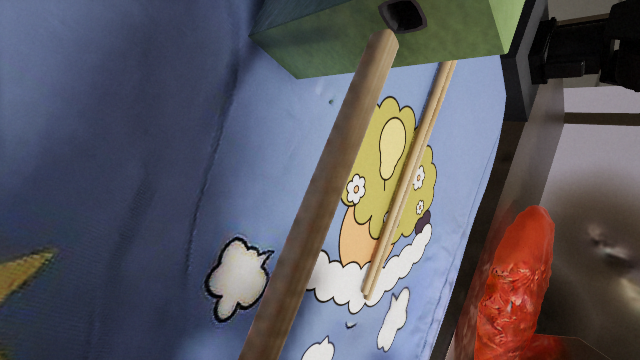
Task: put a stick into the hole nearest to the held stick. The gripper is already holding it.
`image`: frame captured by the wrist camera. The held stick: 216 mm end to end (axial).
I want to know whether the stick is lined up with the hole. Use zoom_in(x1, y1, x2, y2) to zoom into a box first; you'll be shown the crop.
zoom_in(310, 0, 480, 170)
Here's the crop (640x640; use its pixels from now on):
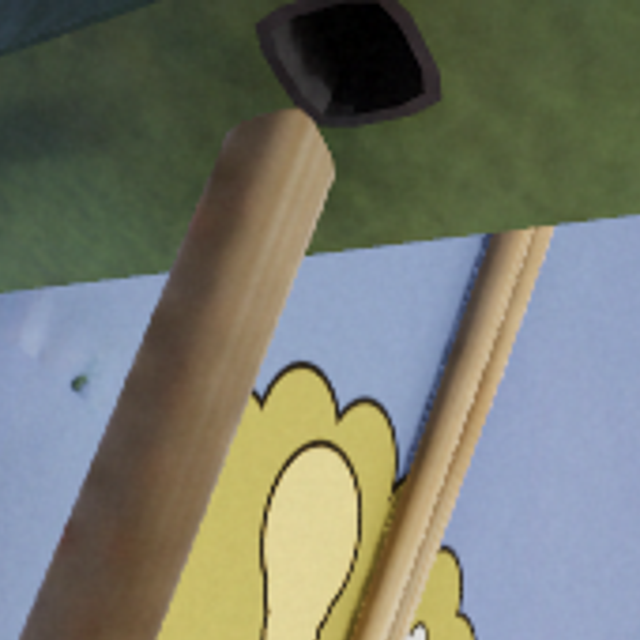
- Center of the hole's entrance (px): (348, 62)
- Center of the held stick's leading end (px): (285, 142)
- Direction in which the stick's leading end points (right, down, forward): [0.36, -0.90, 0.25]
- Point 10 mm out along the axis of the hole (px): (295, 193)
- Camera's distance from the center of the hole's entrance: 8.6 cm
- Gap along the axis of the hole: 4.6 mm
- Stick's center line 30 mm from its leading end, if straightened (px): (123, 542)
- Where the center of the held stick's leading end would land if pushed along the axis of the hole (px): (308, 85)
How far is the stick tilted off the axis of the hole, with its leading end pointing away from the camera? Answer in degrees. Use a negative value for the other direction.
6
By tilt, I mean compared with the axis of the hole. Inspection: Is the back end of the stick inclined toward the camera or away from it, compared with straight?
The back end is inclined 6° toward the camera.
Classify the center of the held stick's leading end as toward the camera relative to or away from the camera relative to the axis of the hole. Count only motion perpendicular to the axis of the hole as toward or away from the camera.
Away
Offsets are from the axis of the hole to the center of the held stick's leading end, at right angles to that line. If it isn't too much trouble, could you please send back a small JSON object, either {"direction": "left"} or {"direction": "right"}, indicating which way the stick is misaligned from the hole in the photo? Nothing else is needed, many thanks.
{"direction": "left"}
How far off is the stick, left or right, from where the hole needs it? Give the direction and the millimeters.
1.9 mm left
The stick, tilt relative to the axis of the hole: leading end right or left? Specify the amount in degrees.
0°
